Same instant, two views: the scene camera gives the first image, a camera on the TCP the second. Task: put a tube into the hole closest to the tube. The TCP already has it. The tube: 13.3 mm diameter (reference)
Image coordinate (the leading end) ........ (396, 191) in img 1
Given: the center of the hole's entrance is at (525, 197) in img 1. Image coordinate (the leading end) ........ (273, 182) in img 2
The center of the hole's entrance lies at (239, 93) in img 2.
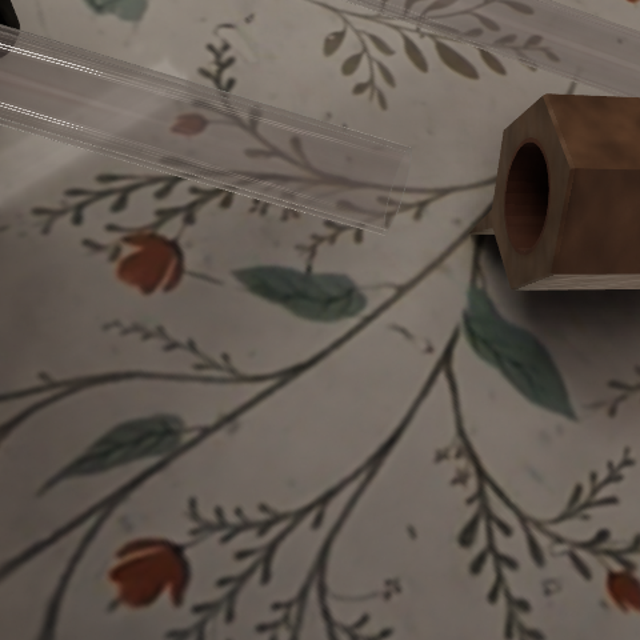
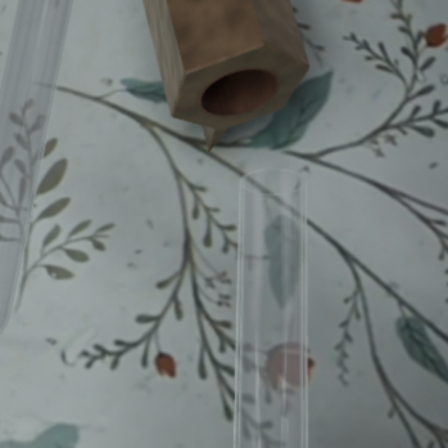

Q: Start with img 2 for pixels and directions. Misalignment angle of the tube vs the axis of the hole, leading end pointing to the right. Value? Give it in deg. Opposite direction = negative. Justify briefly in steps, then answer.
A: Leading end at (273, 182)
30 mm back along its center line: (271, 333)
If it were straight, that would be at (313, 328)
The difference has a component of 41.0 px to the left
At about 5.32 px/mm, that's 41.0 / 5.32 = 7.7 mm
Its rear end leans asin(7.7 / 30) = 15° that way, so its leading end points to the right
Answer: 15

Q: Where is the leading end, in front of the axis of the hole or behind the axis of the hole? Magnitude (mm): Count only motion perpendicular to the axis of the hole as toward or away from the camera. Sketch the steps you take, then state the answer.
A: Img 2: leading end at (273, 182), hole at (239, 93)
Img 1: leading end at (396, 191), hole at (525, 197)
Let g be the gap along the axis, d the offset away from img 2's camera, and s the offset to the right in img 2
s ≈ 1.9 mm
In img 2 it looks 17.9 mm out along the axis: 0.88 g + 0.48 d = 17.9
In img 1 it looks -0.5 mm across the axis (down is positive): 0.66 d + 0.75 s = -0.5
Solving: g = 21.9 mm, d = -2.9 mm
Answer: in front, 2.9 mm

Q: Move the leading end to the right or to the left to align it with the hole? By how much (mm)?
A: left, 1.9 mm

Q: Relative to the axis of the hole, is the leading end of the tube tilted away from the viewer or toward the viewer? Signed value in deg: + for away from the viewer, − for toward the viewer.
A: 6

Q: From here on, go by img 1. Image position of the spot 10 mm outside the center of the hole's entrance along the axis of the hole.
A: (465, 196)

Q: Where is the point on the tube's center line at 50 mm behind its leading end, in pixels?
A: (57, 92)

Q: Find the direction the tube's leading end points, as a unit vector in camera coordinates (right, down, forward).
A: [0.96, 0.24, 0.16]

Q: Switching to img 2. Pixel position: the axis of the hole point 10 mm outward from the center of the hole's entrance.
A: (250, 136)

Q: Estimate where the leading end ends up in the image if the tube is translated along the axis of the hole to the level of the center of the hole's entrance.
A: (245, 84)

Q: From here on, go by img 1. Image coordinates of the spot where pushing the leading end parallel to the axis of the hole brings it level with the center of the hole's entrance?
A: (534, 193)
